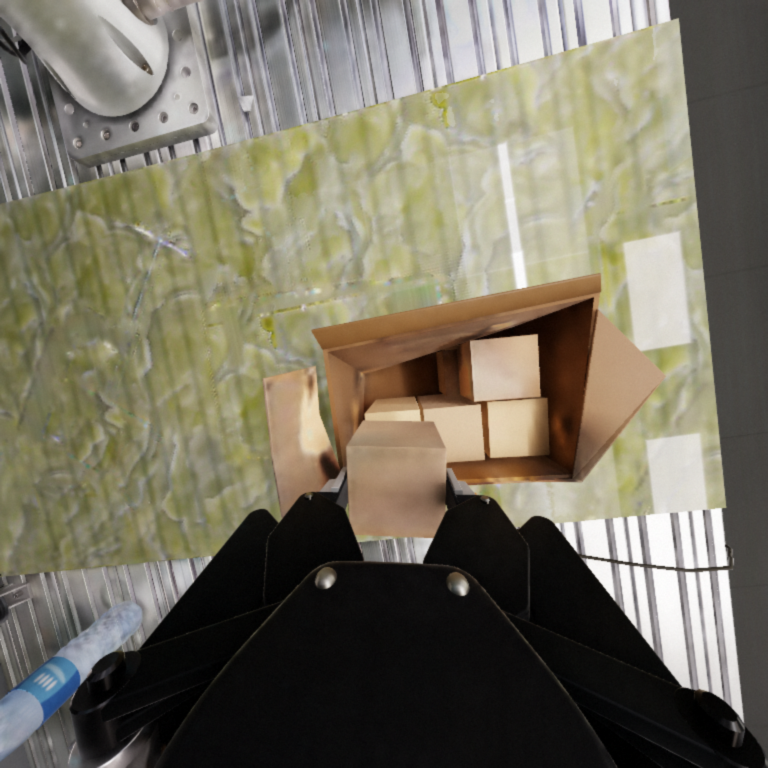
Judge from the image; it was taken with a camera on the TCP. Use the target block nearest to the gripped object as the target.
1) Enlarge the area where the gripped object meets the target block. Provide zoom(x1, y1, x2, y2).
zoom(320, 380, 460, 520)
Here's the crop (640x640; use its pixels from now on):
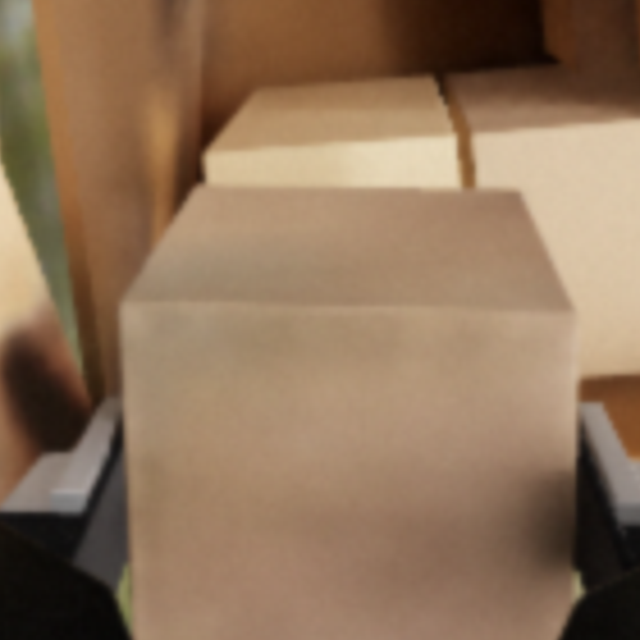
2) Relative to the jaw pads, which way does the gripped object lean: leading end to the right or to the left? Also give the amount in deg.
0°
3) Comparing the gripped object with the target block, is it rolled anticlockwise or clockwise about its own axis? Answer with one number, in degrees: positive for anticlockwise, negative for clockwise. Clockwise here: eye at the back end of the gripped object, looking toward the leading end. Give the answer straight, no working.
-4
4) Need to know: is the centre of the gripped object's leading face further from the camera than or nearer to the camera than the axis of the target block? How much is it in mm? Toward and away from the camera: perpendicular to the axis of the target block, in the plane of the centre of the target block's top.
Nearer, 2 mm
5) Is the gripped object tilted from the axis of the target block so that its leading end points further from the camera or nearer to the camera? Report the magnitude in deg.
Nearer, 4°
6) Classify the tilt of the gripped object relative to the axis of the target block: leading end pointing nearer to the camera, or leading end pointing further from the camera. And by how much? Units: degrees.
Nearer, 4°
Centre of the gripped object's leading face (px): (358, 338)
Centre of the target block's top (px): (338, 270)
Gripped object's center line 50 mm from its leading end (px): (358, 496)
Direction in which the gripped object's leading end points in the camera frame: [0.06, -0.14, 0.99]
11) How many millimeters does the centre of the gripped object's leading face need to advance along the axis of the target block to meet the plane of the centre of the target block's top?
Unclear from this far: roughly 42 to 69 mm. A closer look would settle it.
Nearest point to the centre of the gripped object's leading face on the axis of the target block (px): (328, 347)
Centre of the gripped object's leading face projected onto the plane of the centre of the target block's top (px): (362, 262)
